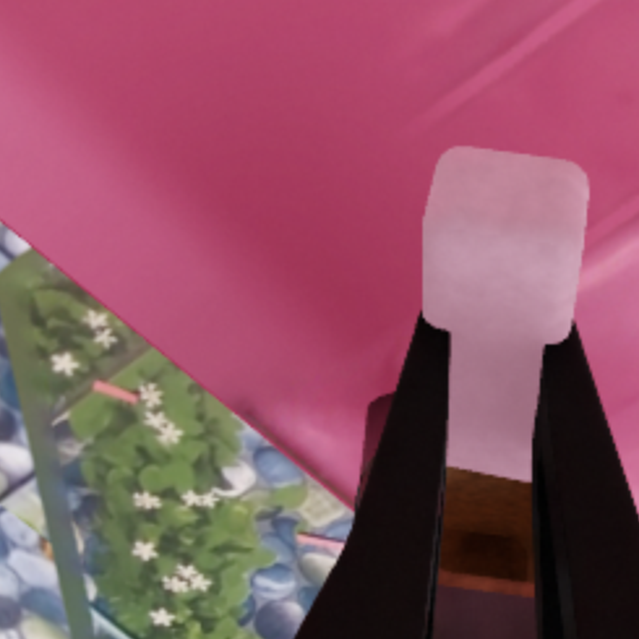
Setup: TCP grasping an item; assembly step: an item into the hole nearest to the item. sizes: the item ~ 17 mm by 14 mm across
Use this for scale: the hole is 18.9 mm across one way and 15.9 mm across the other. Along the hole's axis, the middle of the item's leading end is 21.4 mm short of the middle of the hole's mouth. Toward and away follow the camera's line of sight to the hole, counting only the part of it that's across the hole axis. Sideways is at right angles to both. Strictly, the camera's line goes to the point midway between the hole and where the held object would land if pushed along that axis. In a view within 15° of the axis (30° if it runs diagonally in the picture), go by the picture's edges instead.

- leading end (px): (488, 434)
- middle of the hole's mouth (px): (493, 521)
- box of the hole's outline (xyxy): [426, 461, 558, 586]
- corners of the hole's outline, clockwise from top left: (432, 461), (556, 477), (558, 586), (426, 569)
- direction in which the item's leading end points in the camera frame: [0.06, 0.74, 0.67]
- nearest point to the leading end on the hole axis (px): (512, 469)
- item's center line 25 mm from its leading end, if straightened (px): (513, 353)
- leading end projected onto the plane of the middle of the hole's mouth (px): (472, 489)

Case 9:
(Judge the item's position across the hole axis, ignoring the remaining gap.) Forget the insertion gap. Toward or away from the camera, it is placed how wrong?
Too far away from the camera

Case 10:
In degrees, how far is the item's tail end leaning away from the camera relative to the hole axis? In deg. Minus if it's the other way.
6

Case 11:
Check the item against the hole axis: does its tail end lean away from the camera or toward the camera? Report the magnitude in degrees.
6° away

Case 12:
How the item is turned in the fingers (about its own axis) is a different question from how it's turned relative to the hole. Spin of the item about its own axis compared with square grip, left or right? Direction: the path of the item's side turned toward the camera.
left

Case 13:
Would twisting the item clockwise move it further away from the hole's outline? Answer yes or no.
Yes

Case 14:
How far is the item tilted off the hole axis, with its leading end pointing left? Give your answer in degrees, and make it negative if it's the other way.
-7

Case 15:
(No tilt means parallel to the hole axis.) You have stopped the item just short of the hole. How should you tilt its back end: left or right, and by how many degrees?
Right, 7°

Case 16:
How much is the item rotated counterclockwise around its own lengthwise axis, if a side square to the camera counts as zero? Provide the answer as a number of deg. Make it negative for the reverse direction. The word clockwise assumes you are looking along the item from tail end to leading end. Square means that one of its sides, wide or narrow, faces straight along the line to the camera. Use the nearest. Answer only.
-4
